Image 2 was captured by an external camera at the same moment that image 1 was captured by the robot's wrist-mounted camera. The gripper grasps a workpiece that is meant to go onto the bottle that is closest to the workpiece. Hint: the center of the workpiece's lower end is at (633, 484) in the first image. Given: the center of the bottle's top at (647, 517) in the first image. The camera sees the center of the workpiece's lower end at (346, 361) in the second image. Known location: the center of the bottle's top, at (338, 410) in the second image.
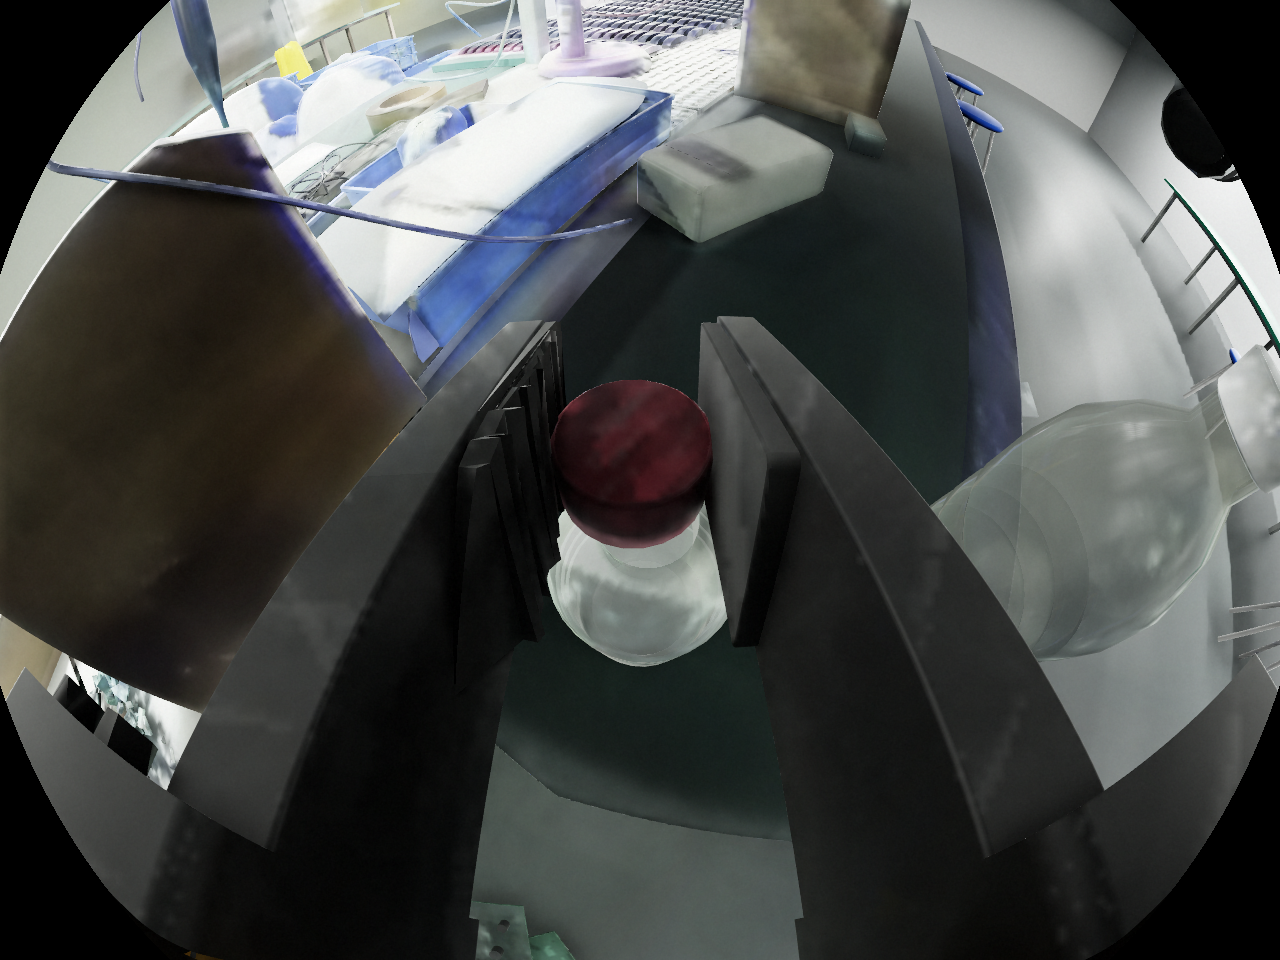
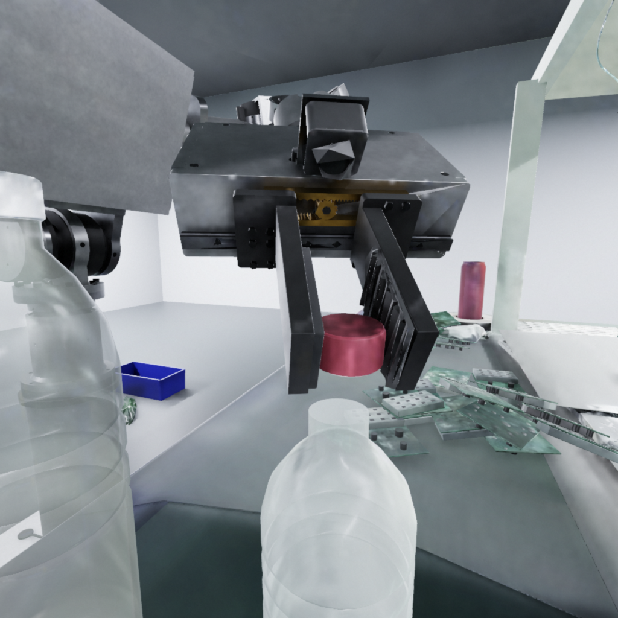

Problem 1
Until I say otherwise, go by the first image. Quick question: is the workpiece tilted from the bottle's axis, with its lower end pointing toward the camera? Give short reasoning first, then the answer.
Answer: Lower end at (633, 484)
10 mm back along its center line: (632, 450)
If it were straight, that would be at (632, 458)
The difference has a component of 8.7 px away from the camera
At about 5.73 px/mm, that's 8.7 / 5.73 = 1.5 mm
Its back end leans asin(1.5 / 10) = 9° that way, so its lower end points toward the camera
Answer: yes
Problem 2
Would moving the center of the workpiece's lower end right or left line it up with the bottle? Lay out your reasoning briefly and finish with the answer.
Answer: Lower end at (633, 484), bottle at (647, 517)
Gap along the axis ≈ 18.4 mm
Pushed straight on, it lands at (634, 519)
Its miss has a component of 13.5 px left
Scale that way ≈ 4.74 px/mm
Offset = 13.5 / 4.74 = 2.8 mm
Answer: right
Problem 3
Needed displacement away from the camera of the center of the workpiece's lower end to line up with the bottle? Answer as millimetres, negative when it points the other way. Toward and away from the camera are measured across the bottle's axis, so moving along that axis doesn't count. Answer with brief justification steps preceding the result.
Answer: The first image: lower end at (633, 484), bottle at (647, 517)
The second image: lower end at (346, 361), bottle at (338, 410)
Let g be the gap along the axis, d the offset away from the first image's camera, and s the offset to the right in the first image
s ≈ -2.8 mm
In the first image it looks 5.5 mm out along the axis: 0.33 g + 0.94 d + 0.04 s = 5.5
In the second image it looks 17.1 mm out along the axis: 0.9 g - 0.42 d - 0.08 s = 17.1
Solving: g = 18.5 mm, d = -0.5 mm
Answer: 0.5
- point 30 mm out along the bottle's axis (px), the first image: (651, 451)
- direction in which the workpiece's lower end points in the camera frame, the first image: [0.00, 0.54, 0.84]
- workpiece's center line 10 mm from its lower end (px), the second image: (348, 335)
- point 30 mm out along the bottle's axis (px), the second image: (339, 329)
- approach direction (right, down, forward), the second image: [0.00, 0.99, 0.16]
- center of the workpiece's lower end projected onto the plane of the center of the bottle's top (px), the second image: (345, 409)
